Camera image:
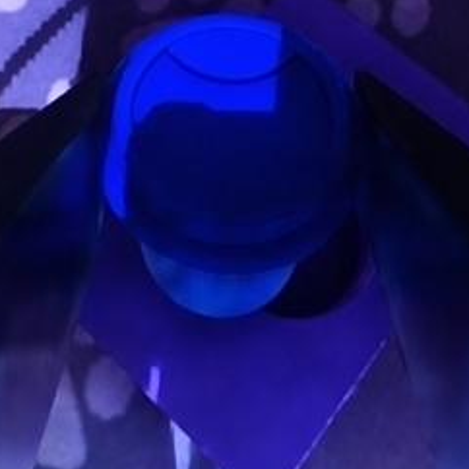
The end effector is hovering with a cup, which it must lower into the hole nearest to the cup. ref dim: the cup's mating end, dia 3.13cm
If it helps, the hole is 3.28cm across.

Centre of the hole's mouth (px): (293, 216)
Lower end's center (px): (219, 236)

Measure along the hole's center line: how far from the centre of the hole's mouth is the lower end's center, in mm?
Hard to tell when looking along the axis: roughly 0 to 14 mm. A look from the side would help.
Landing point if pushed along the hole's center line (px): (218, 239)
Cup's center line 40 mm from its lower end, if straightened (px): (225, 205)

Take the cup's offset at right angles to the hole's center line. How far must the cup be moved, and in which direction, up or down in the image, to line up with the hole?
3.8 mm up

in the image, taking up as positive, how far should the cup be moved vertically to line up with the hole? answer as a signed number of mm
+3.8 mm

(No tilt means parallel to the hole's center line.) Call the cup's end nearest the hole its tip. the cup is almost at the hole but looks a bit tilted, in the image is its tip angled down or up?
its tip is angled down.

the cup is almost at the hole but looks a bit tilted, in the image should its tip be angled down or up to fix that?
its tip should be angled up.

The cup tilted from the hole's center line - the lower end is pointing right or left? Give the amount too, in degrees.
Left, 1 degree

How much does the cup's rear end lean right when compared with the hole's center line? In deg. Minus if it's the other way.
1

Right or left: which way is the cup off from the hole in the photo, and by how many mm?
Left, 13.6 mm

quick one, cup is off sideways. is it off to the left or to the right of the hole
to the left
